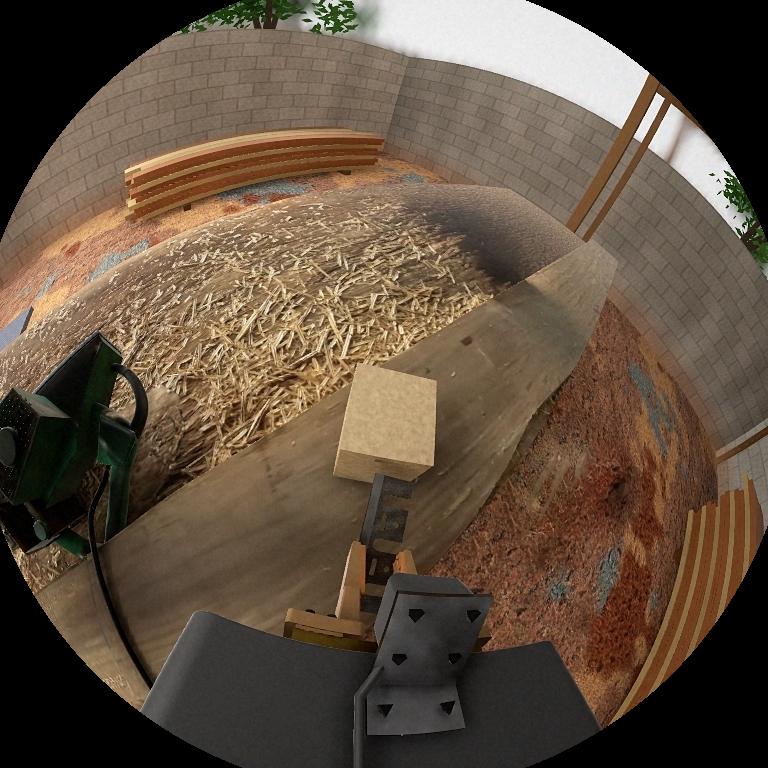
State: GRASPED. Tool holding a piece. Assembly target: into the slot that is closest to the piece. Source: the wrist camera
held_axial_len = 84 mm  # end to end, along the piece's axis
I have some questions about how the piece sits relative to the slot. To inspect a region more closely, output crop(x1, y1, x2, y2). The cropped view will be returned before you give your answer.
crop(340, 450, 560, 670)
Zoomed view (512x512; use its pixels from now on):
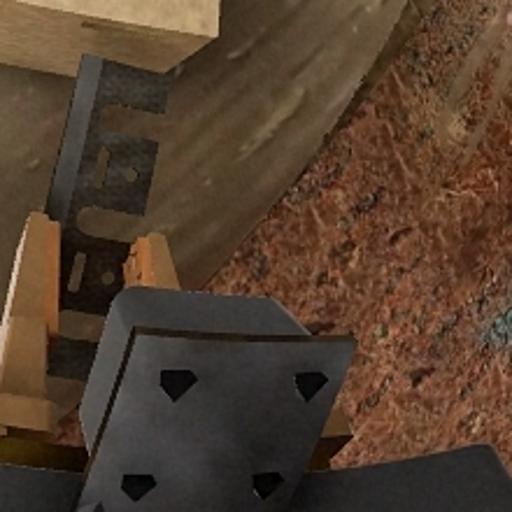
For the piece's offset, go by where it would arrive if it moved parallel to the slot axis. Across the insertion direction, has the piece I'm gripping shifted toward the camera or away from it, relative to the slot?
It has shifted away from the camera.
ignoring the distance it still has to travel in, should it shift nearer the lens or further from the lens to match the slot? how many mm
nearer the lens, 3.5 mm
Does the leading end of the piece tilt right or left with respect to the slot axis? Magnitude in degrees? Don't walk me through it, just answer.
5 deg right
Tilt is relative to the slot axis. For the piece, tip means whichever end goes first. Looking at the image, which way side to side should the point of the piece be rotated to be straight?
Left
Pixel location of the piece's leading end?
(127, 65)
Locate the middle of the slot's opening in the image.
(130, 32)
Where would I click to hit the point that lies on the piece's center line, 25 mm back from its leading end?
(107, 156)
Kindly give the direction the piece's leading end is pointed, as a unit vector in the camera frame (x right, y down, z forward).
[0.21, -0.82, 0.53]
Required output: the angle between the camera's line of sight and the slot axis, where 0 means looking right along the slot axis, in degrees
73
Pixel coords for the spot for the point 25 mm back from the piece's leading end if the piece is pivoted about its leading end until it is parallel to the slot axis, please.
(116, 157)
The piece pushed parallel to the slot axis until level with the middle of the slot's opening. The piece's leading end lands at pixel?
(130, 36)
